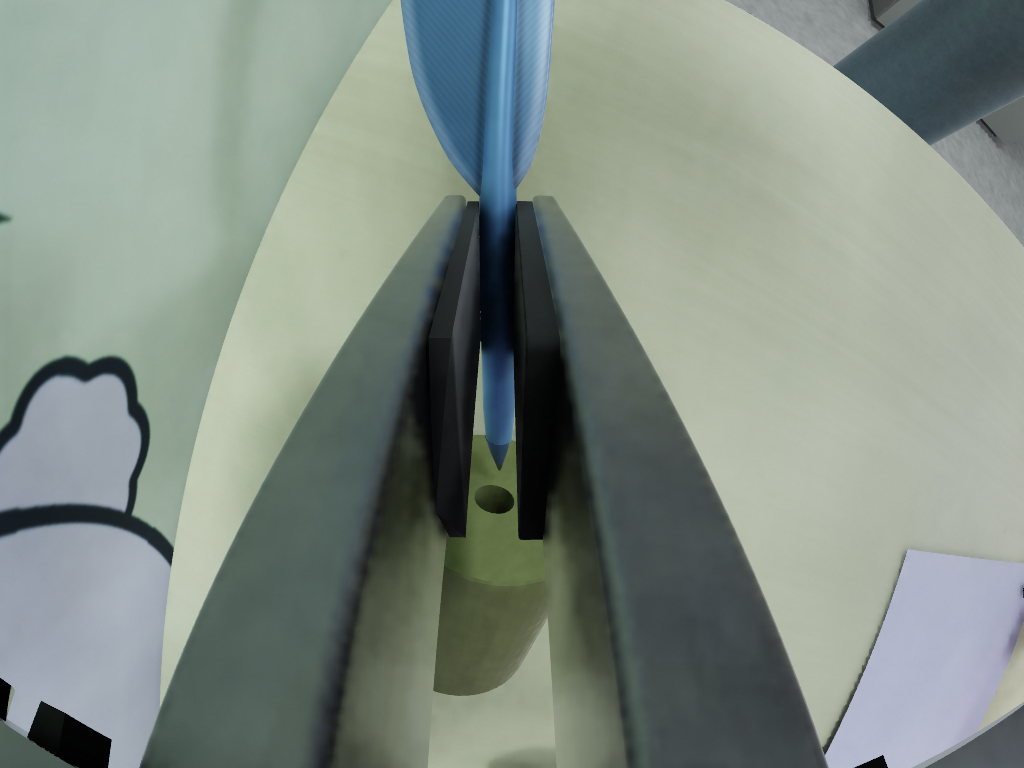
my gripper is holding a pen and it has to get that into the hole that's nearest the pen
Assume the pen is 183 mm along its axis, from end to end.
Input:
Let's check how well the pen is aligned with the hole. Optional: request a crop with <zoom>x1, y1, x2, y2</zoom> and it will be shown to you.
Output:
<zoom>380, 350, 620, 590</zoom>
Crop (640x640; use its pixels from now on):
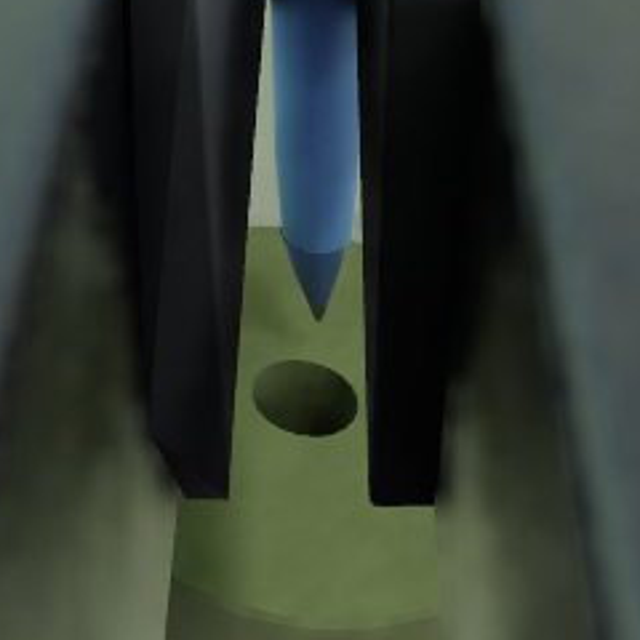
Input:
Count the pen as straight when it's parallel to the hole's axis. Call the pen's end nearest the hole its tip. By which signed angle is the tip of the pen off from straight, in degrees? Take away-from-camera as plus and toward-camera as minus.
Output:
-2°
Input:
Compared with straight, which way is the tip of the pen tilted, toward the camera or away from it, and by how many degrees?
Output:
Toward the camera, 2°
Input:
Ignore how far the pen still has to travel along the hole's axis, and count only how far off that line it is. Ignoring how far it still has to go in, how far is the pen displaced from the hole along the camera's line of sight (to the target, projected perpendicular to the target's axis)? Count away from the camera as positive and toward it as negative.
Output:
+5 mm
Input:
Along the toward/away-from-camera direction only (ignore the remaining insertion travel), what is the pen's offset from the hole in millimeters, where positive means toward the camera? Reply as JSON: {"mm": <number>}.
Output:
{"mm": -5}
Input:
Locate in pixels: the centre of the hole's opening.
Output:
(305, 397)
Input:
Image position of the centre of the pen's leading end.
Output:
(318, 319)
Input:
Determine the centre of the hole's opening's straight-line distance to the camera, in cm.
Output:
11.2 cm
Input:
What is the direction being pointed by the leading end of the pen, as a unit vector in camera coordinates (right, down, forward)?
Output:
[0.01, 0.88, 0.47]
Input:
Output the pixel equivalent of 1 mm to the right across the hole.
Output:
11.9
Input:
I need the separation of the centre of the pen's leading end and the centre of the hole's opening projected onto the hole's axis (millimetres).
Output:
5
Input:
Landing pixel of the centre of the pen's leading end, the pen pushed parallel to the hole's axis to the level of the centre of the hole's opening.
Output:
(308, 357)
